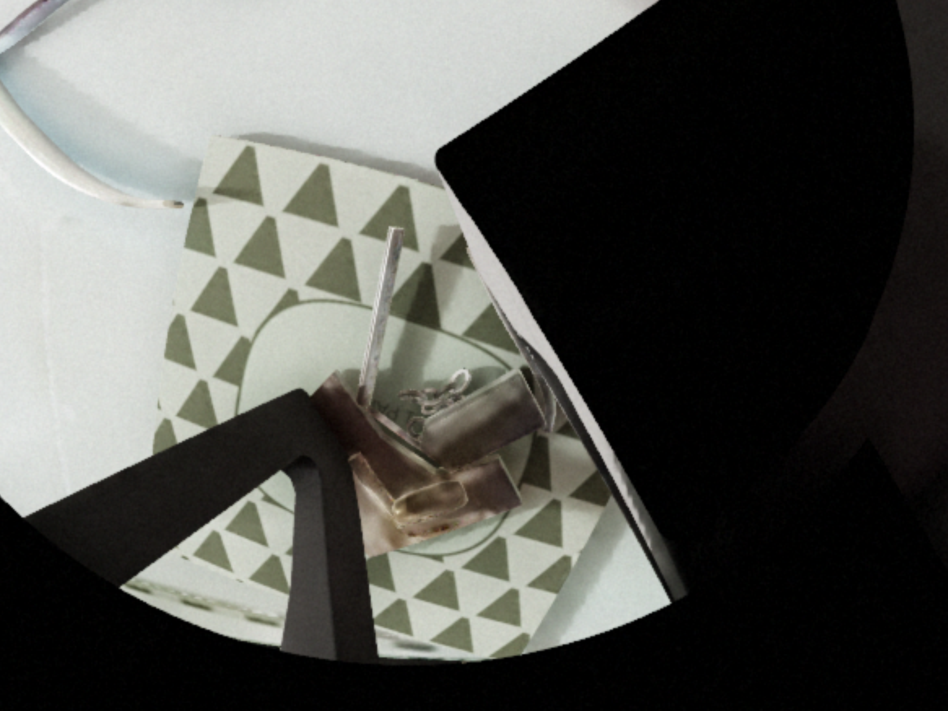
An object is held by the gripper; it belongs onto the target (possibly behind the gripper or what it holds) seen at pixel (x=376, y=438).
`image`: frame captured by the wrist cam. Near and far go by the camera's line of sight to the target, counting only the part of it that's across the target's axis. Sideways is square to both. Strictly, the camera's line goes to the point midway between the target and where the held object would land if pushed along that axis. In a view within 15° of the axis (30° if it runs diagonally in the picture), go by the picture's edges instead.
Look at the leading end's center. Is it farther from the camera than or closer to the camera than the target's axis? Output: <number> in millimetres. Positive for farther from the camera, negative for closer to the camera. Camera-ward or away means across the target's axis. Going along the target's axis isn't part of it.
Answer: -8

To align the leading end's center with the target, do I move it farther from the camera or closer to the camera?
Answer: Farther

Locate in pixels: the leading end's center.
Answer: x=419, y=416

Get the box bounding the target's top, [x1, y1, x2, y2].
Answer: [144, 124, 705, 669]

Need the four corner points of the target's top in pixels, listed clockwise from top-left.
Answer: x=208, y=124, x=705, y=276, x=515, y=669, x=144, y=541

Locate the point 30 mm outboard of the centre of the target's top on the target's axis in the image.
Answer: x=338, y=522

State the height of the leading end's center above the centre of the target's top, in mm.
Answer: 1

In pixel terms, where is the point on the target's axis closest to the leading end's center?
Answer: x=376, y=440

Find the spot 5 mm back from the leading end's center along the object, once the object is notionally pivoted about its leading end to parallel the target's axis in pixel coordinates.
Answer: x=416, y=426

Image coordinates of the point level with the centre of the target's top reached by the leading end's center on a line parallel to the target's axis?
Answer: x=420, y=414
